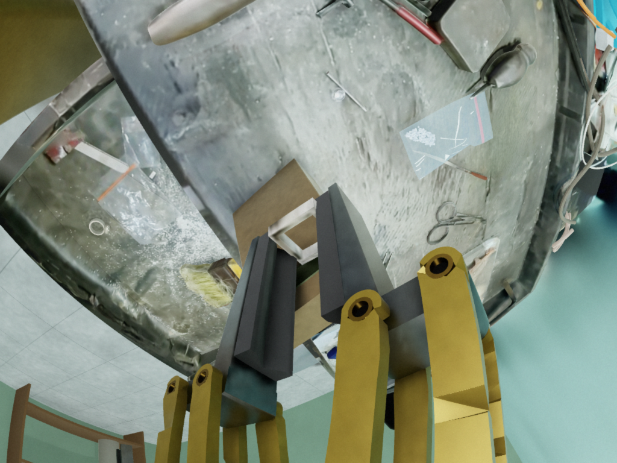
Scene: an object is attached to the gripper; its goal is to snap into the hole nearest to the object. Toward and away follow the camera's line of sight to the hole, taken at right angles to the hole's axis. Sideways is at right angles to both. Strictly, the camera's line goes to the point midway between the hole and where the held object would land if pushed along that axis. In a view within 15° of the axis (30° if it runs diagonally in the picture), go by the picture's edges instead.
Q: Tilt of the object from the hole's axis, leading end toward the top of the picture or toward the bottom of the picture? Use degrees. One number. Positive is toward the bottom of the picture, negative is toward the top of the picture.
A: -1

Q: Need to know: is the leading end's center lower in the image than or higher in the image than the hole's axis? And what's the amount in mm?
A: Higher, 14 mm

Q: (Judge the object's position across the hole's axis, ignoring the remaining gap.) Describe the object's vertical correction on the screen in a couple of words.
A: Move it down

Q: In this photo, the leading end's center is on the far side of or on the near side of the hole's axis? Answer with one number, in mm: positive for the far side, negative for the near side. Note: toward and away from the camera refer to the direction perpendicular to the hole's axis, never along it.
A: -1

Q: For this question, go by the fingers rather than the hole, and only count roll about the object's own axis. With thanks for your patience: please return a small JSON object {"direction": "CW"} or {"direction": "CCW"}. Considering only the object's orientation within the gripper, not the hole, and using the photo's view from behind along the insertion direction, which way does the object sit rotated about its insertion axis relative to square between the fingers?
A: {"direction": "CW"}

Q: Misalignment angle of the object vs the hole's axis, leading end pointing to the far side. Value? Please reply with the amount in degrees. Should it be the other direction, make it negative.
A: -1

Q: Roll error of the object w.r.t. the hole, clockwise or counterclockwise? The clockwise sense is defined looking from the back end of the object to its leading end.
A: Clockwise

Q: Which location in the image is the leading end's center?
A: (323, 248)

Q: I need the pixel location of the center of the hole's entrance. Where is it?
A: (306, 269)

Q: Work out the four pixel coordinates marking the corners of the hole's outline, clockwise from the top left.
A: (280, 281), (327, 243), (335, 256), (285, 295)

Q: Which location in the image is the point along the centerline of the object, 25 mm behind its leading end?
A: (291, 222)

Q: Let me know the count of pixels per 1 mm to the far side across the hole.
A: 1.4

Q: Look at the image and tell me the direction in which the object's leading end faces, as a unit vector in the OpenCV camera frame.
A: [0.60, 0.51, 0.62]

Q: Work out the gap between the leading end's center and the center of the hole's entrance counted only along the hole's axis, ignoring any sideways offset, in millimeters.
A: 0 mm

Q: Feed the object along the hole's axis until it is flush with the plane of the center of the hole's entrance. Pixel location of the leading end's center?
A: (324, 249)

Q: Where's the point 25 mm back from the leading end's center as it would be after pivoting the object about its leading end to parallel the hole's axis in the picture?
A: (293, 221)

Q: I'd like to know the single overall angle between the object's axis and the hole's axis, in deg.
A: 1°
